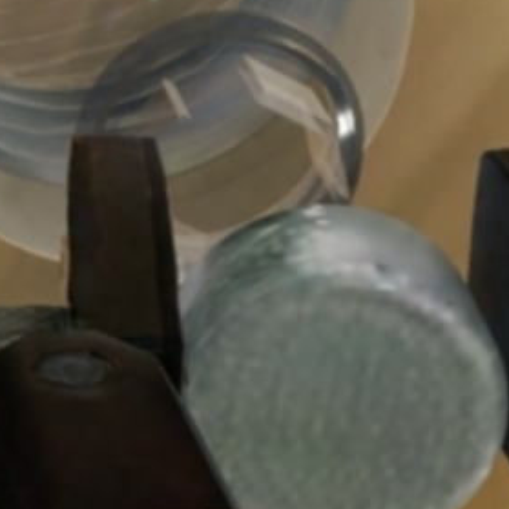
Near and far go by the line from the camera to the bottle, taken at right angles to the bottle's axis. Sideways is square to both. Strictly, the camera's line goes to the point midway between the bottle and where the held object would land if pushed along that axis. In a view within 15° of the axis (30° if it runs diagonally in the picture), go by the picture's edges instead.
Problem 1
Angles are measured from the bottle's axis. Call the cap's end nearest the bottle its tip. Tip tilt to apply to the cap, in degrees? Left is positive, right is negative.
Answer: +5.7°

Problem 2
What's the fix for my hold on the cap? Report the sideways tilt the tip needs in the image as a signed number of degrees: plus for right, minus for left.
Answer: -5.7°

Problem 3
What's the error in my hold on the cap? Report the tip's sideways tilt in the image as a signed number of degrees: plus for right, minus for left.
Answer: 5.7°

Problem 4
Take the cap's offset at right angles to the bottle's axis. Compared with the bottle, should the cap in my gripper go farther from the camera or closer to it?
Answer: It should go farther from the camera.

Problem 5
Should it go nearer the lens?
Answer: No

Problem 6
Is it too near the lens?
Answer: Yes
